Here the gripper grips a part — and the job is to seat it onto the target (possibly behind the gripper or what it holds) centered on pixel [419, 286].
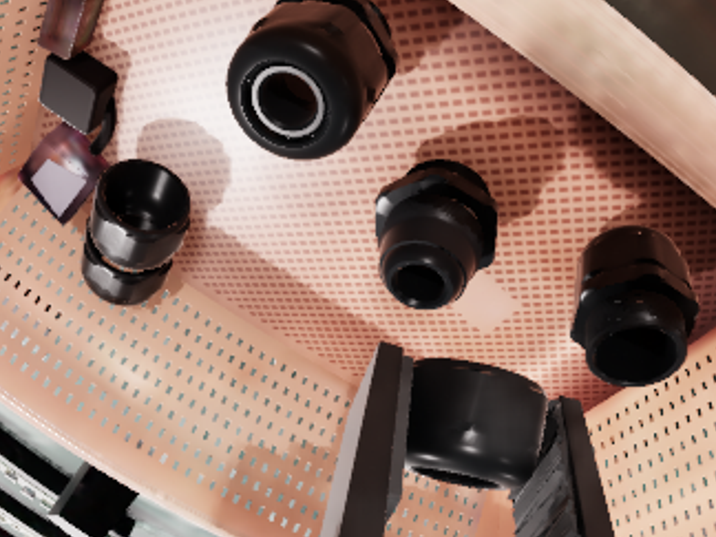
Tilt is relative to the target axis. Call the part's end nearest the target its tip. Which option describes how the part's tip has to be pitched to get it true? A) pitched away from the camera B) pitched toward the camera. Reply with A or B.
A

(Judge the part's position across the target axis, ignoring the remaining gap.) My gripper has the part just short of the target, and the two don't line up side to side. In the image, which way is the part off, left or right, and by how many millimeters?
Right, 21.5 mm

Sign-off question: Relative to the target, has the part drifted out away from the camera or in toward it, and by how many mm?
Out away from the camera, 3.2 mm
